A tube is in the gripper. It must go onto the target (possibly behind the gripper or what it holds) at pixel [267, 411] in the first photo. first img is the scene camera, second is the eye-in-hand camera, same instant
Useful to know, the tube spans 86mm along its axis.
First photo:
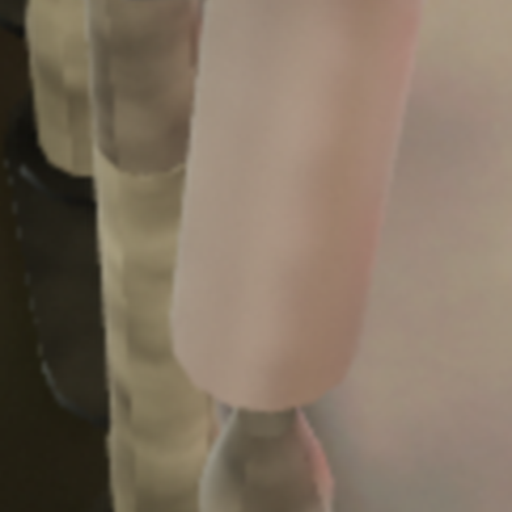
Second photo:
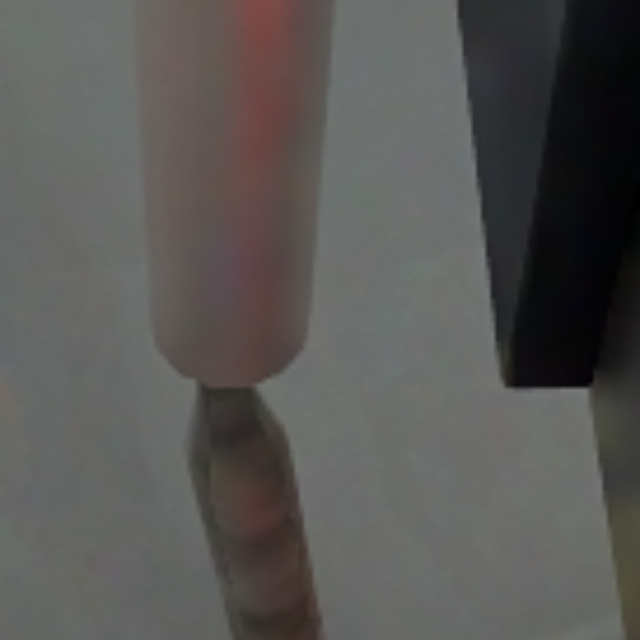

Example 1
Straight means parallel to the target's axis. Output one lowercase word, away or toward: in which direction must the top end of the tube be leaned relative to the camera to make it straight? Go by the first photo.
toward
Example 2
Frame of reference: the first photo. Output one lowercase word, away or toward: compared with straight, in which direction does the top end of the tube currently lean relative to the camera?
away
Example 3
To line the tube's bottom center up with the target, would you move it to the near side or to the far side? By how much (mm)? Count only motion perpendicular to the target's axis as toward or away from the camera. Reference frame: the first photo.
1.5 mm to the near side
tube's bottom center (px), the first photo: (265, 331)
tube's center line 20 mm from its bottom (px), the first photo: (291, 158)
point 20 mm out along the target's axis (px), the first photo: (268, 278)
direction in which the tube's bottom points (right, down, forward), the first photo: [-0.21, 0.59, 0.78]
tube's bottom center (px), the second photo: (229, 319)
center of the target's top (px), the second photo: (221, 379)
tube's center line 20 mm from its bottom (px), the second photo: (230, 183)
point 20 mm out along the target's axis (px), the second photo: (193, 242)
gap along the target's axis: 9.2 mm
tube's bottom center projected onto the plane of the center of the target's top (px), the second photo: (241, 378)
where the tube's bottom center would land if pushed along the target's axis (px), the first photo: (265, 390)
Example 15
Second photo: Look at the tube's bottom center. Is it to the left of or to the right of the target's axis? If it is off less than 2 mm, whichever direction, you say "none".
none
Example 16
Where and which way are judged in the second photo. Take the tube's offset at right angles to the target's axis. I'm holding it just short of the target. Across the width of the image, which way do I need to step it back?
To the left.
